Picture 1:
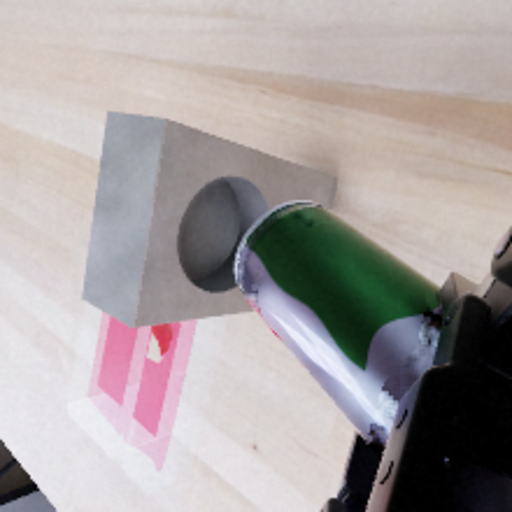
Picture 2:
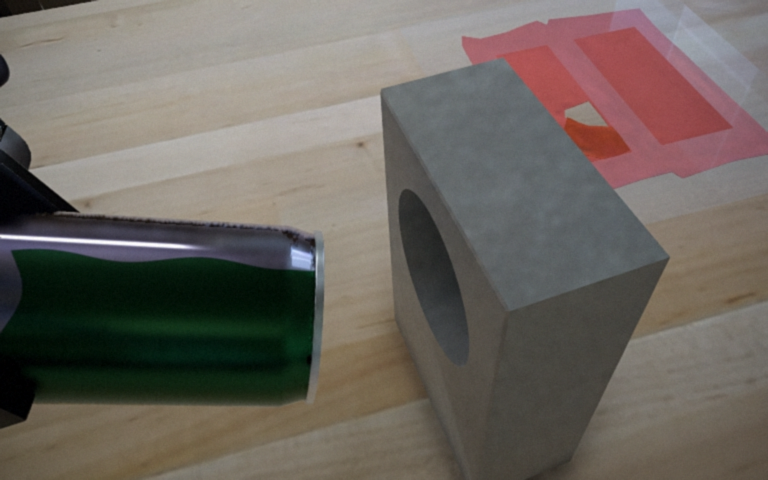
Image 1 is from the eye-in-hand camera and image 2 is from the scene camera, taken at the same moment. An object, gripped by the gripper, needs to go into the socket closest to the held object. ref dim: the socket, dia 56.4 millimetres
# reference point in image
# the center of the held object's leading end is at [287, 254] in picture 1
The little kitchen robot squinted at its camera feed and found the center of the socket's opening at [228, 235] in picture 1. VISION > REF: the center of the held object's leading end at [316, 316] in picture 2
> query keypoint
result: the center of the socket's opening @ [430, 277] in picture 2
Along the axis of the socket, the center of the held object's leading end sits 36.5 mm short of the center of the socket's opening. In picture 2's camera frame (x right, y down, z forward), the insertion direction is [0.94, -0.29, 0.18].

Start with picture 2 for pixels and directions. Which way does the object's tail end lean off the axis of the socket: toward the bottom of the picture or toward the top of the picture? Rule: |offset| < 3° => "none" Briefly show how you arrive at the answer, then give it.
Leading end at [316, 316]
50 mm back along its center line: [139, 309]
If it were straight, that would be at [145, 370]
The difference has a component of 59.8 px toward the top of the picture
At about 3.55 px/mm, that's 59.8 / 3.55 = 16.8 mm
Its tail end leans asin(16.8 / 50) = 20° that way, so its leading end points toward the bottom of the picture
Final answer: Up

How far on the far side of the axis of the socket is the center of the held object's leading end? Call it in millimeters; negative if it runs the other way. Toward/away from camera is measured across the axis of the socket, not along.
0.1
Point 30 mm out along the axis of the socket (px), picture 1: [276, 251]
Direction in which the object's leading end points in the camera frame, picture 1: [-0.61, -0.50, 0.61]
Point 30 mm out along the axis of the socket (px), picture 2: [337, 307]
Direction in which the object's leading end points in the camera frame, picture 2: [0.98, 0.06, 0.17]
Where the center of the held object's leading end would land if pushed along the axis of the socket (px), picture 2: [431, 279]
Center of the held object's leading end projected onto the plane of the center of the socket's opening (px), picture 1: [229, 235]
